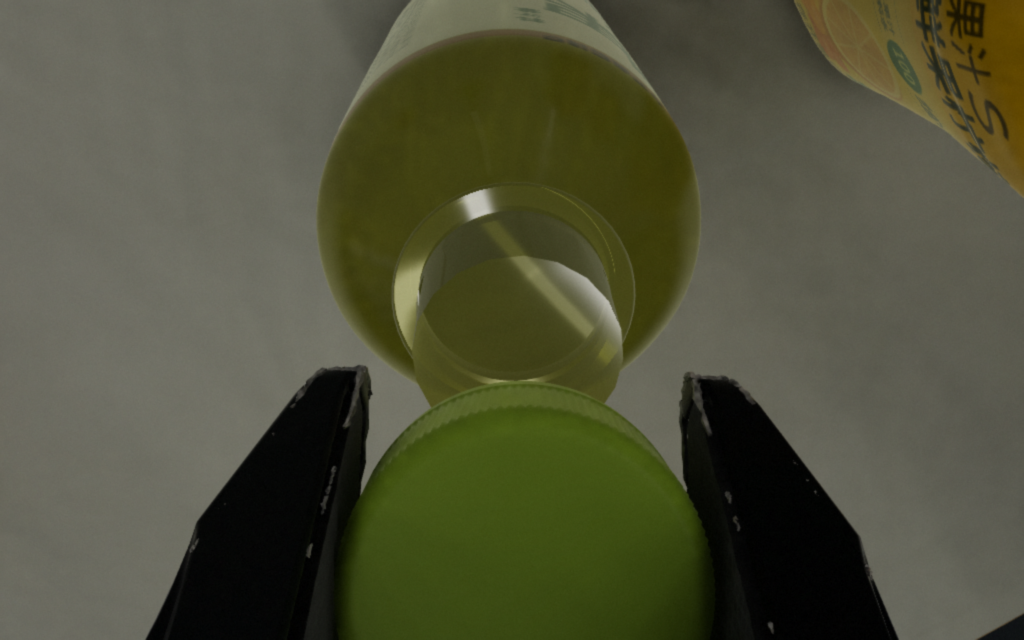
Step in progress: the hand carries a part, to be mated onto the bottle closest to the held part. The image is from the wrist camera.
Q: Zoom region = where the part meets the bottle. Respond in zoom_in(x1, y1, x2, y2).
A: zoom_in(240, 90, 790, 640)
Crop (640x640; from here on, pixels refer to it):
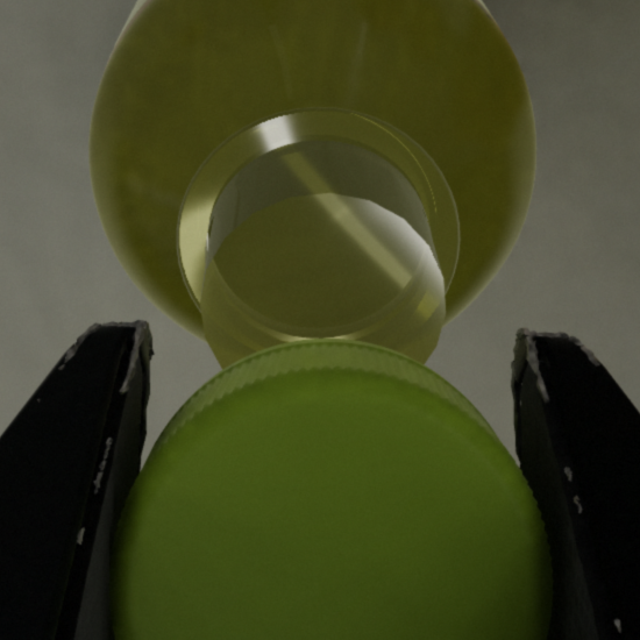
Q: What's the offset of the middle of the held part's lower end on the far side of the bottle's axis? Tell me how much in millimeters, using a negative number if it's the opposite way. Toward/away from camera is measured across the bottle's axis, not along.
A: +4.6
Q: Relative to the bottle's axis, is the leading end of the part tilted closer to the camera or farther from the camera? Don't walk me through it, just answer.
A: Farther
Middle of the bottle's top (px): (323, 308)
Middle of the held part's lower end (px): (327, 524)
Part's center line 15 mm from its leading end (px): (330, 581)
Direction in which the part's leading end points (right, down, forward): [-0.01, -0.04, 1.00]
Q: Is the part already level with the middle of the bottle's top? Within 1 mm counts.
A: No
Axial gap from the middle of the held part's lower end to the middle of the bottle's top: 29.1 mm
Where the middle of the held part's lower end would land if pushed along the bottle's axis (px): (318, 350)
